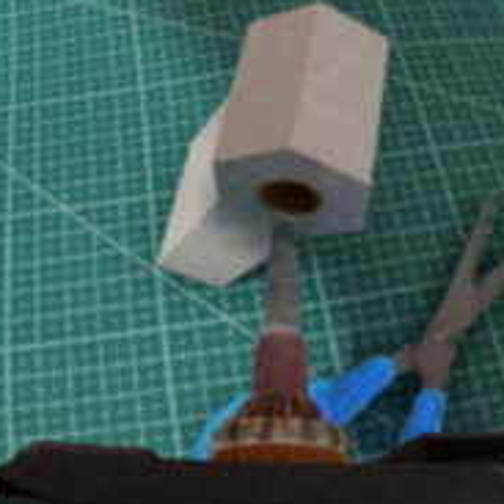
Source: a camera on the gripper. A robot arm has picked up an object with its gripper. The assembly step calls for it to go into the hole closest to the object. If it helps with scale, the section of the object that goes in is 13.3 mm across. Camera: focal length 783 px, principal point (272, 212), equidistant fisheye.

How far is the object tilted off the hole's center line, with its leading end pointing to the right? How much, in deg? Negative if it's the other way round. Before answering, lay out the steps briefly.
Leading end at (283, 225)
50 mm back along its center line: (280, 416)
If it were straight, that would be at (245, 413)
The difference has a component of 35.0 px to the right
At about 4.37 px/mm, that's 35.0 / 4.37 = 8.0 mm
Its tail end leans asin(8.0 / 50) = 9° that way, so its leading end points to the left
Final answer: -9

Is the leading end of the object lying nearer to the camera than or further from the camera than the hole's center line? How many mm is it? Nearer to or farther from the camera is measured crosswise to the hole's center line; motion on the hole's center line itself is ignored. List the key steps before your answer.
Leading end at (283, 225), hole at (290, 197)
Gap along the axis ≈ 5.1 mm
Pushed straight in, it lands at (286, 208)
Its miss has a component of 11.5 px further from the camera
Scale that way ≈ 1.99 px/mm
Offset = 11.5 / 1.99 = 5.8 mm
Final answer: further, 5.8 mm

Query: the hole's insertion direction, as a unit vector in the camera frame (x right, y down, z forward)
[0.18, -0.85, 0.50]

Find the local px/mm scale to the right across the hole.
4.0

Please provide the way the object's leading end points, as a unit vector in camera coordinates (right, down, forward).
[0.02, -0.87, 0.50]

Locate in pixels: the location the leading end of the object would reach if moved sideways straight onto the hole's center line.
(286, 214)
